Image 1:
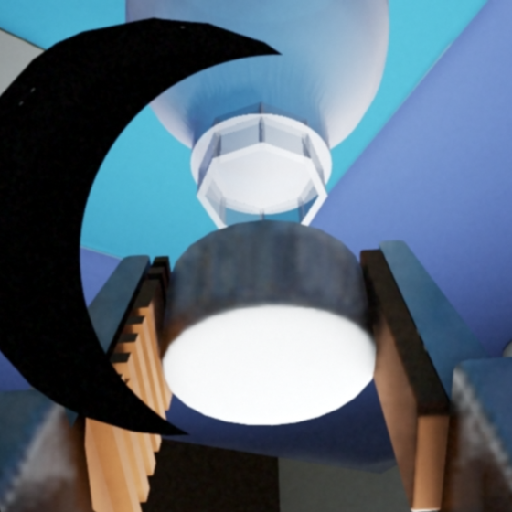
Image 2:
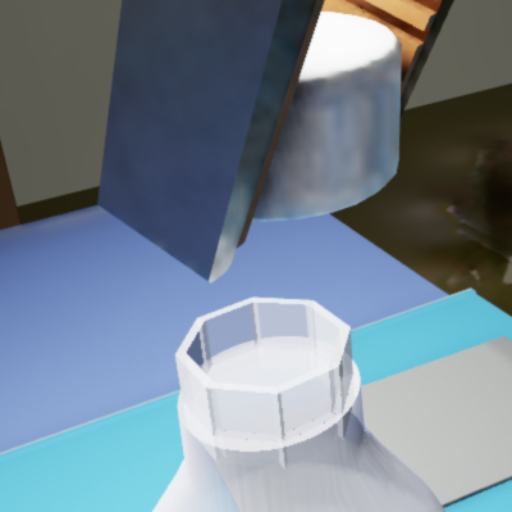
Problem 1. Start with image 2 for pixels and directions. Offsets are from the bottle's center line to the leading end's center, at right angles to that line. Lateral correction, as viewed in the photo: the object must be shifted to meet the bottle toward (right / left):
Left
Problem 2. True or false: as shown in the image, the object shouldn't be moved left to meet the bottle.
False
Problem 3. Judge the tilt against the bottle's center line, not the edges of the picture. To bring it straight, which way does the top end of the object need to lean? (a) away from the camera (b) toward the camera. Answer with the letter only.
a
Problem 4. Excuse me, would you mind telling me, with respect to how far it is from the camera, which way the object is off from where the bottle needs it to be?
Too near the camera
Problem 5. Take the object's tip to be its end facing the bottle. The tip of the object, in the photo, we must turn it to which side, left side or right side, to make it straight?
right
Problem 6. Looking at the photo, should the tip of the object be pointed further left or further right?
It should be pointed further right.
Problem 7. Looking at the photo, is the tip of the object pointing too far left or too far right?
It's pointing too far left.
